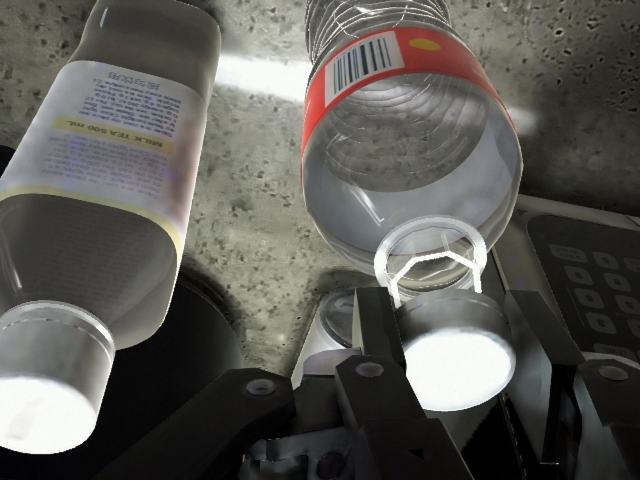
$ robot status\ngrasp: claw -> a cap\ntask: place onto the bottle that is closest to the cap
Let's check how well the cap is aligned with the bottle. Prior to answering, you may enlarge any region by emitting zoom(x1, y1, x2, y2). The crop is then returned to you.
zoom(310, 190, 550, 430)
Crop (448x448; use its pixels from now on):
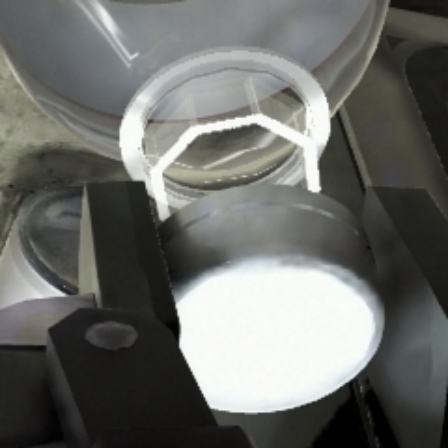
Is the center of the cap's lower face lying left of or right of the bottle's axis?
Left
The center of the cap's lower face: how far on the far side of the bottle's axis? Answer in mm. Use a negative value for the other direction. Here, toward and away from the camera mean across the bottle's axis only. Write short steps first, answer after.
Leading end at (252, 268), bottle at (236, 182)
Gap along the axis ≈ 17.8 mm
Pushed straight on, it lands at (229, 171)
Its miss has a component of 12.2 px closer to the camera
Scale that way ≈ 5.61 px/mm
Offset = 12.2 / 5.61 = 2.2 mm
So: -2.2
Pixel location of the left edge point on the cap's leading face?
(136, 291)
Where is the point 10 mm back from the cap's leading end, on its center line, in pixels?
(264, 331)
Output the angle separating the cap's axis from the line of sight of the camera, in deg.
46
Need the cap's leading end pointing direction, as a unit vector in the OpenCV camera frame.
[-0.01, -0.61, 0.79]
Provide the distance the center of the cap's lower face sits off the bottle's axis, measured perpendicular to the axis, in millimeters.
2.3
